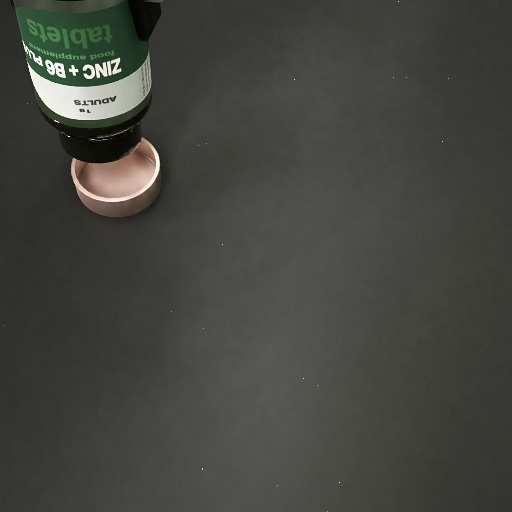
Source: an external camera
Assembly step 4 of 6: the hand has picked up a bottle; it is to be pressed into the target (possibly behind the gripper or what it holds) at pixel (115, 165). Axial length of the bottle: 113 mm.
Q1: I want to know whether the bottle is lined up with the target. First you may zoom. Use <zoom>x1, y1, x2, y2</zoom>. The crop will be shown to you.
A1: <zoom>0, 0, 310, 310</zoom>
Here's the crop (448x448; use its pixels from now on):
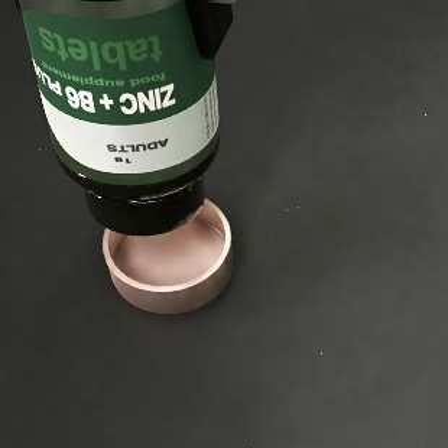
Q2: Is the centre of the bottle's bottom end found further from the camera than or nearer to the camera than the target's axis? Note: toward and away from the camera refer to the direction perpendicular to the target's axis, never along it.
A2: further
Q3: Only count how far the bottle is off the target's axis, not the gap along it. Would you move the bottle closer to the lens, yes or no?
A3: Yes
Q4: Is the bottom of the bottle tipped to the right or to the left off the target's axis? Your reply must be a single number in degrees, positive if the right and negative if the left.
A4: -2
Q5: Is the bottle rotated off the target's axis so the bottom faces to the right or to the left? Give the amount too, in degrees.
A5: left, 2°
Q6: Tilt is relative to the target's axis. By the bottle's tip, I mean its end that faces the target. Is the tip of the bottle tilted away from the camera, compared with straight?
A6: No
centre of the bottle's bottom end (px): (146, 196)
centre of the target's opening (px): (167, 239)
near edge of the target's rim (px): (176, 286)
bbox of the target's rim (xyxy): [108, 193, 225, 287]
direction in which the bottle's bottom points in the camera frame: [-0.05, 0.63, 0.77]
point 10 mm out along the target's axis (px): (164, 224)
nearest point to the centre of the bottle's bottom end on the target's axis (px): (162, 217)
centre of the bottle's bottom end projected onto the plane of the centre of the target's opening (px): (151, 219)
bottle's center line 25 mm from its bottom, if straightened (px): (138, 155)
